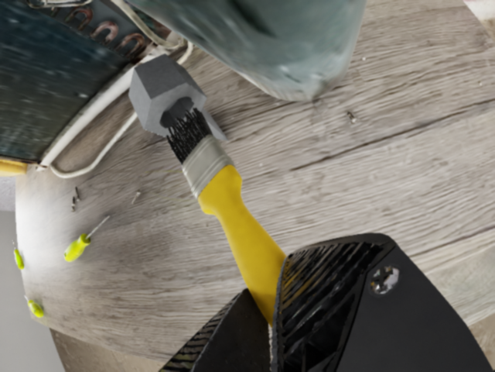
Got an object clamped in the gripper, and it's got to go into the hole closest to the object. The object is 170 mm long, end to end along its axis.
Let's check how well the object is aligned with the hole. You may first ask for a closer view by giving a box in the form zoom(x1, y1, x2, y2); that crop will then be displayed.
zoom(90, 40, 340, 290)
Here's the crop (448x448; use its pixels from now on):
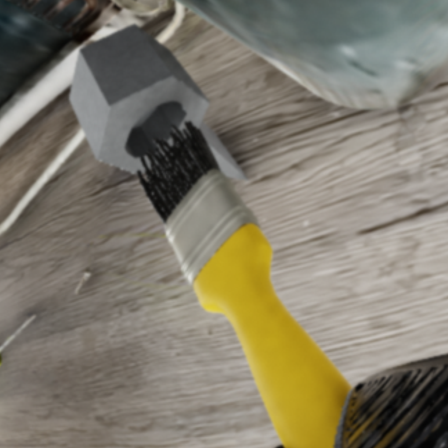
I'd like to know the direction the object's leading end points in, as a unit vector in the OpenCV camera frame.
[-0.46, -0.67, 0.59]
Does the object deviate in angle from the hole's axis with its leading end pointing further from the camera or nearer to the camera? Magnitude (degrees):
18.1 degrees further
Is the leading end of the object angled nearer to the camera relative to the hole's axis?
No
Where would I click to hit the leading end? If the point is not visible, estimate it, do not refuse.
[168, 153]
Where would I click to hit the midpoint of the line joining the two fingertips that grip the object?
[332, 429]
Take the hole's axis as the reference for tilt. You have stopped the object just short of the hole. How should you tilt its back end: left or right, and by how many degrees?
Right, 2.1°
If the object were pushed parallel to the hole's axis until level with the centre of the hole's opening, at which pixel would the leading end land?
[149, 123]
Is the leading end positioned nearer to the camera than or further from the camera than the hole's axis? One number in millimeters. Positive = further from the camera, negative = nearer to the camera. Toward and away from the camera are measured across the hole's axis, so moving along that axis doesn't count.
-5
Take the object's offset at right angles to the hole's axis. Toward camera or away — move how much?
5 mm away from the camera.
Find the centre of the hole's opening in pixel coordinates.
[154, 130]
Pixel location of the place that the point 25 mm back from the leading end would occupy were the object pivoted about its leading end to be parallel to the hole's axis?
[199, 203]
